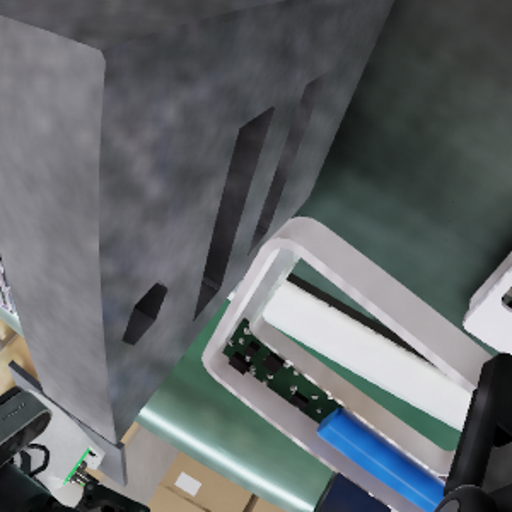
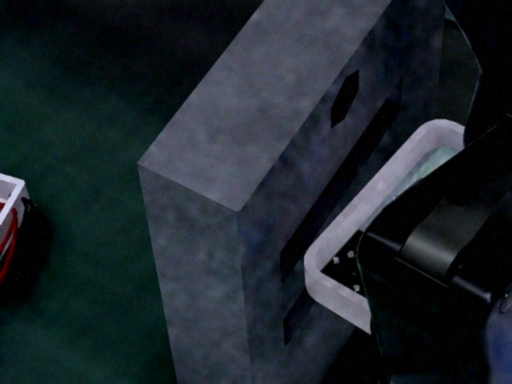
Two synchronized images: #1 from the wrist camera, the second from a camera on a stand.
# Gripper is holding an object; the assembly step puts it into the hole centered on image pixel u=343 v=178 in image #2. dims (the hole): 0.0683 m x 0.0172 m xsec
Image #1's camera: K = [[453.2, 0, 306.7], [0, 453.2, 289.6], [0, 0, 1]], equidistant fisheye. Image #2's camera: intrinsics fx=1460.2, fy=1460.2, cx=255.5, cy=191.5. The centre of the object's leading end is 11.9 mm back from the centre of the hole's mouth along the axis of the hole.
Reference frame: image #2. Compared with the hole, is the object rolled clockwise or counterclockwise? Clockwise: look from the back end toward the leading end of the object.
clockwise
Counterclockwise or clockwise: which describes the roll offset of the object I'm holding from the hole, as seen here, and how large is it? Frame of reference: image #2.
Clockwise, 2°.
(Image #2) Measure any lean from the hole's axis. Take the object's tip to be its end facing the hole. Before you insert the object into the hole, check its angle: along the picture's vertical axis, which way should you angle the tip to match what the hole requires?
Down
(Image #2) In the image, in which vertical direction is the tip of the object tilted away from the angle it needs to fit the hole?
Up
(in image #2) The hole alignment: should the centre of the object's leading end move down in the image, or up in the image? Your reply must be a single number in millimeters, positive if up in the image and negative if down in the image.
2.4
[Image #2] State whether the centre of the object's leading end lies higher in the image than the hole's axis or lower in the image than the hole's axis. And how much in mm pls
2.4 mm lower
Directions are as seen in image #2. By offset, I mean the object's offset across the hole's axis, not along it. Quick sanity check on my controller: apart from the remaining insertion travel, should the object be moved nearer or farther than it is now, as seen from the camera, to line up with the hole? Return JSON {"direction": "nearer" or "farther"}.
{"direction": "farther"}
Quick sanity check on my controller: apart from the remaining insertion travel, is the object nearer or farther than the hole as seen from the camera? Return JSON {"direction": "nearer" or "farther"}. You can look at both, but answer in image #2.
{"direction": "nearer"}
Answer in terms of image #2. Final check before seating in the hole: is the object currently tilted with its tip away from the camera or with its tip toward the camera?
It is tilted with its tip 7° away from the camera.
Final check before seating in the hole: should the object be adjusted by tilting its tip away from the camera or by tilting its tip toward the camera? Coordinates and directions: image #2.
It should be adjusted by tilting its tip 7° toward the camera.
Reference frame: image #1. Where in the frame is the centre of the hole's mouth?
(227, 226)
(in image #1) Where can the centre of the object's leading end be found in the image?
(238, 296)
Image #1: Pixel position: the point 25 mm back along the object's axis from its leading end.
(315, 354)
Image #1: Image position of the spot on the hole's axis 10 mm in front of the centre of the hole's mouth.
(259, 244)
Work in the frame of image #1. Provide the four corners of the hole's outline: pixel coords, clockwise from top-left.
(239, 128), (276, 103), (220, 288), (193, 322)
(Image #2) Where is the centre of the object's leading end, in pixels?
(365, 198)
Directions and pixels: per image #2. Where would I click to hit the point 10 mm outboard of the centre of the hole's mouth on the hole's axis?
(375, 192)
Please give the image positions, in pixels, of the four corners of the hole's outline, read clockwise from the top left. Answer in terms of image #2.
(403, 74), (400, 111), (281, 286), (279, 252)
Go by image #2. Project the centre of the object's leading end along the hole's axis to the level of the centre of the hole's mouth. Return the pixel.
(326, 180)
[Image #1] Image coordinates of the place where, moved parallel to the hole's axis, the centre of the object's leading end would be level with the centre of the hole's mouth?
(199, 274)
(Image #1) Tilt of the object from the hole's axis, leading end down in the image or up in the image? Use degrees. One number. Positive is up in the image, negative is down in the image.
8
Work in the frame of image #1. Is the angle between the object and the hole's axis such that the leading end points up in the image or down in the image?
up
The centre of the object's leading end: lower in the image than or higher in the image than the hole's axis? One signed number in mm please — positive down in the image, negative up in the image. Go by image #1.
14.4
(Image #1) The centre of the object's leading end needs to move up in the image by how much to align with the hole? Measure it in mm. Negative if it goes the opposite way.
14.4
